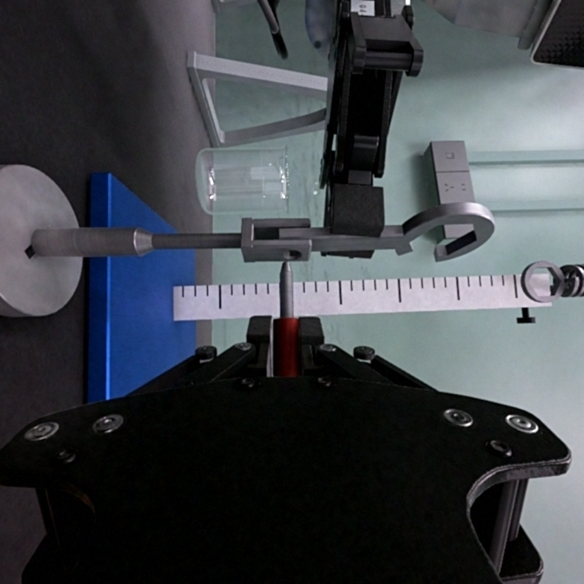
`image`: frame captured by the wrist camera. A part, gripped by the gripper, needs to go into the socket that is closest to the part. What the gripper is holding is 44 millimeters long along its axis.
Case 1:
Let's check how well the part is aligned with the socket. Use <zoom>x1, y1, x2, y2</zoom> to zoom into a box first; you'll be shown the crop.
<zoom>230, 240, 340, 350</zoom>
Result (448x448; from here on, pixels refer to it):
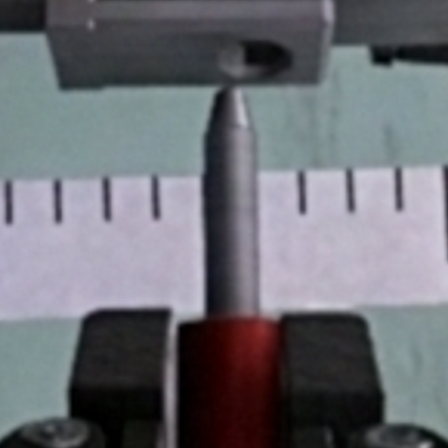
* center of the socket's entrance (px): (255,59)
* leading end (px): (229,90)
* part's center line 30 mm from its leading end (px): (233,419)
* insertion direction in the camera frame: [-0.02, -0.91, 0.40]
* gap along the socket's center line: 3 mm
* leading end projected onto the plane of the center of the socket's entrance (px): (229,58)
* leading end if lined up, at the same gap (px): (256,90)

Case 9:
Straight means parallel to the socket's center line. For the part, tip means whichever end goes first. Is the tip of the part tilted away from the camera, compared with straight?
No

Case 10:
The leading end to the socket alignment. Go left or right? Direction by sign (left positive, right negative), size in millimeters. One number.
-3

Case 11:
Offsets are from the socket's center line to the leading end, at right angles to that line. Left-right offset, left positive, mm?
3 mm

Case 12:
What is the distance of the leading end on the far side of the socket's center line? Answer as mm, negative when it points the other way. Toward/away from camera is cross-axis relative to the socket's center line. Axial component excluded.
0
